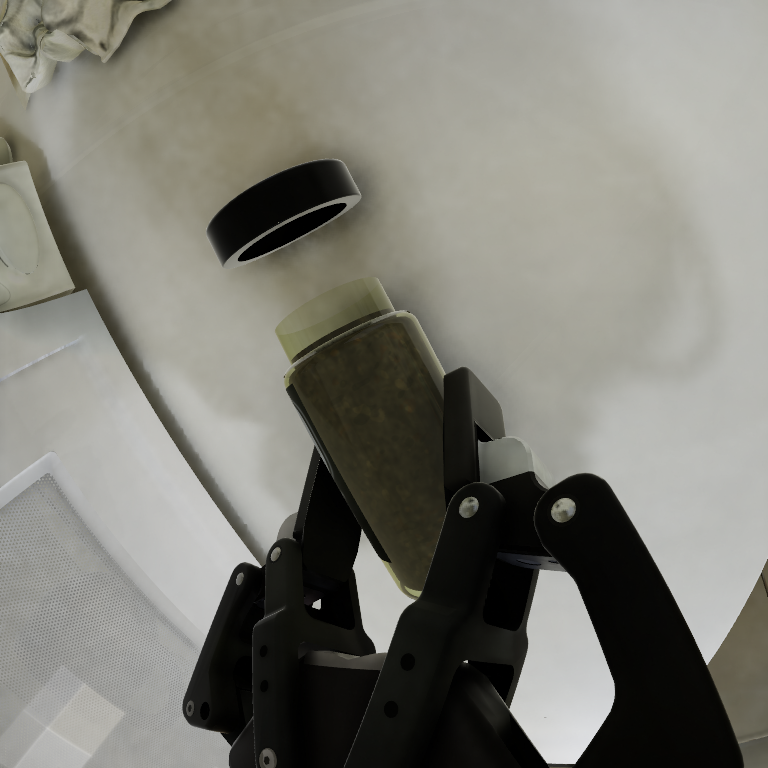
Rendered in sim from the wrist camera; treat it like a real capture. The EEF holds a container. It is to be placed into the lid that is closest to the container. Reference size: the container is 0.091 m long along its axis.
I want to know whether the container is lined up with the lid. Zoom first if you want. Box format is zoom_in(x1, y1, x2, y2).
zoom_in(120, 70, 590, 540)
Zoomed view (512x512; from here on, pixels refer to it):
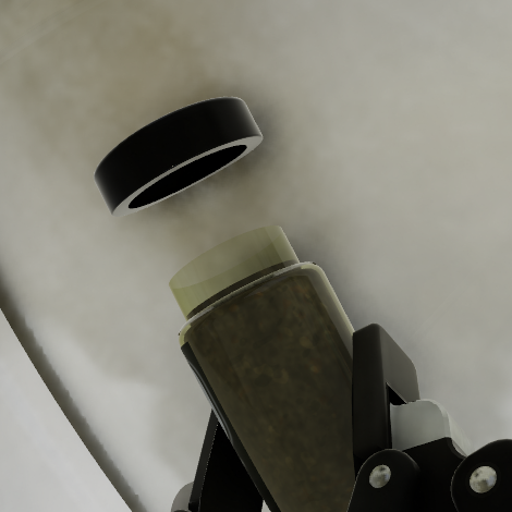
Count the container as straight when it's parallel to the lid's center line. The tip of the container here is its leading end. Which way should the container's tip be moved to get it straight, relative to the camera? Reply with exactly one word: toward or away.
toward
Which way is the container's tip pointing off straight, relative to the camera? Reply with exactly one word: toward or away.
away
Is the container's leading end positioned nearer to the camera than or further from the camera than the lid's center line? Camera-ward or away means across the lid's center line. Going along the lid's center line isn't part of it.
Further
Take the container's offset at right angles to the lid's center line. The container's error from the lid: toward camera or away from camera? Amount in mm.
Away from camera, 3 mm.
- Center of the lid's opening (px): (187, 176)
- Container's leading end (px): (225, 258)
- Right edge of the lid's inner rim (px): (247, 147)
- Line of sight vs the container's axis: 78 degrees
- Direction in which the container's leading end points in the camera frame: [-0.46, -0.89, -0.03]
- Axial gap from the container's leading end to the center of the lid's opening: 24 mm
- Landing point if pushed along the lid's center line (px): (185, 179)
